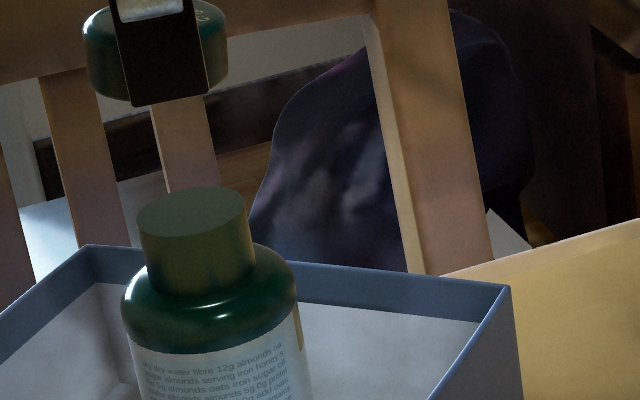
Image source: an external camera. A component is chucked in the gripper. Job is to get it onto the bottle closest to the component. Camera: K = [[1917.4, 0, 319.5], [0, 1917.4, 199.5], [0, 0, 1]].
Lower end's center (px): [158, 77]
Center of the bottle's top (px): [190, 210]
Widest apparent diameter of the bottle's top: 110 px
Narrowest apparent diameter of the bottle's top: 47 px
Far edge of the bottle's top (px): [185, 188]
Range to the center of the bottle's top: 54.1 cm
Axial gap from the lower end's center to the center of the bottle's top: 35 mm
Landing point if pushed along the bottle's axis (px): [181, 187]
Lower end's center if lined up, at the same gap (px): [167, 98]
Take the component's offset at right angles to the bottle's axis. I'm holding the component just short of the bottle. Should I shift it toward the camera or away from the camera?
I should shift it toward the camera.
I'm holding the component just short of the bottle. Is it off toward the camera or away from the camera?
It's off away from the camera.
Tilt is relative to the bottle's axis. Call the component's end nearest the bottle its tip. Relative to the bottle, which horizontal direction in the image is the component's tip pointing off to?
Left
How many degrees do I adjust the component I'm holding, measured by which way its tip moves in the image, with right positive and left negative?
6°
